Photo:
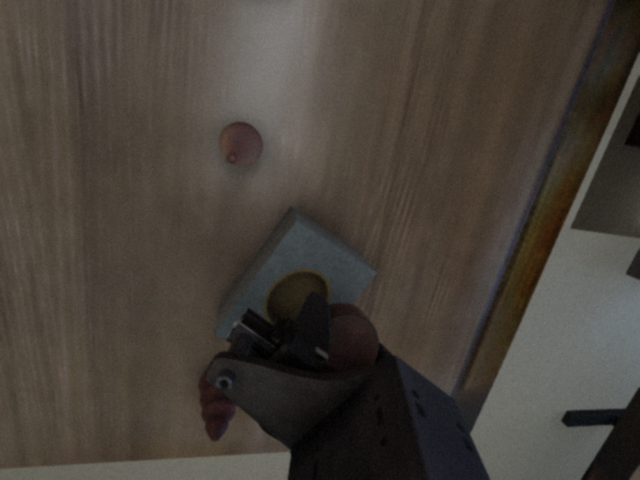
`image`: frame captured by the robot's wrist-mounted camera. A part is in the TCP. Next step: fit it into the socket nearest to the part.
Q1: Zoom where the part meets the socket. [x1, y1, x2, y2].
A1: [220, 230, 430, 440]
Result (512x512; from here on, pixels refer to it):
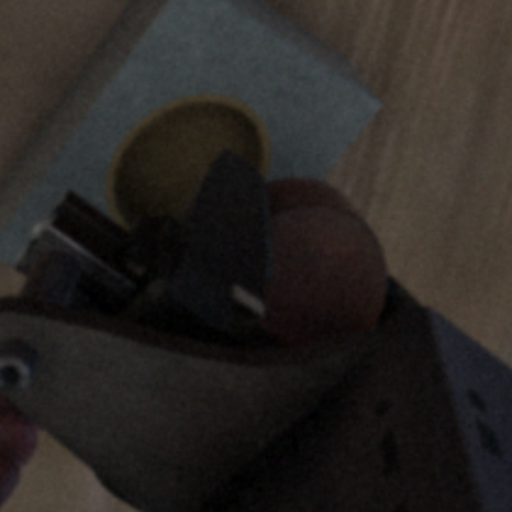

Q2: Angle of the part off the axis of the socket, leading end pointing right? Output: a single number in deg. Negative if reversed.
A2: 0.5

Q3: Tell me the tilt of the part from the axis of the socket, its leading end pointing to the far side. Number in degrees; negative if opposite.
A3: 14.3

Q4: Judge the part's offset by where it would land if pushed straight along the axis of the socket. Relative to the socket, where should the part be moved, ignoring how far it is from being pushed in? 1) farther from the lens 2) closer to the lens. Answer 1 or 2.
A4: 2

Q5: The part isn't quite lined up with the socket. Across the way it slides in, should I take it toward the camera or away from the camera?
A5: toward
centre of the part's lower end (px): (279, 263)
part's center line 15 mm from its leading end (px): (291, 296)
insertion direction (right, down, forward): [-0.19, -0.35, 0.92]
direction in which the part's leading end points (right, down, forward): [-0.11, -0.12, 0.99]
